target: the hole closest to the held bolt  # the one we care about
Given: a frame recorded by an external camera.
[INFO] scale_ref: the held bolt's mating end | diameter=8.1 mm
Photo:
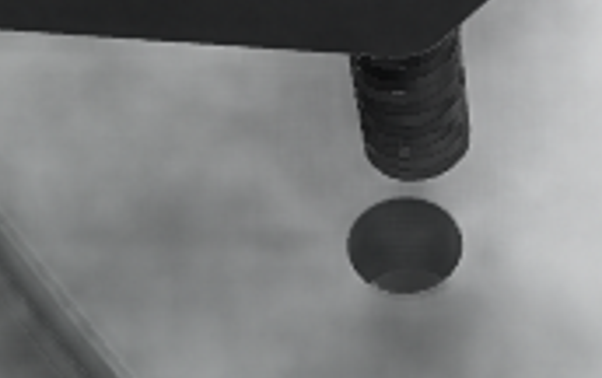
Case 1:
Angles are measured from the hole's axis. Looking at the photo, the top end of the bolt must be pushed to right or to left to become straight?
right
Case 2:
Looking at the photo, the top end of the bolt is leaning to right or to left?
left
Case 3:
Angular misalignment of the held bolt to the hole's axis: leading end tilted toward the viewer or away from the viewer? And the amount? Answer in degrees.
1 deg toward
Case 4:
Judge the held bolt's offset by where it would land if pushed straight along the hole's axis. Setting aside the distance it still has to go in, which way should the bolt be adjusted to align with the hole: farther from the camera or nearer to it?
Nearer
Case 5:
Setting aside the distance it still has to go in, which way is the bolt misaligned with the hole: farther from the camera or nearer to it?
Farther
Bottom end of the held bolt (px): (417, 141)
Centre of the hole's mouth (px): (404, 244)
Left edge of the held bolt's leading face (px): (364, 145)
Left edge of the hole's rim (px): (347, 246)
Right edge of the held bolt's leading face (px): (471, 136)
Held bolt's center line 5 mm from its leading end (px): (411, 99)
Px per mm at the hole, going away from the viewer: 10.6
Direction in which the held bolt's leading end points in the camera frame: [0.11, 0.68, 0.73]
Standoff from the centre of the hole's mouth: 9.1 mm
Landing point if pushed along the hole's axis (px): (420, 210)
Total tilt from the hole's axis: 3 deg
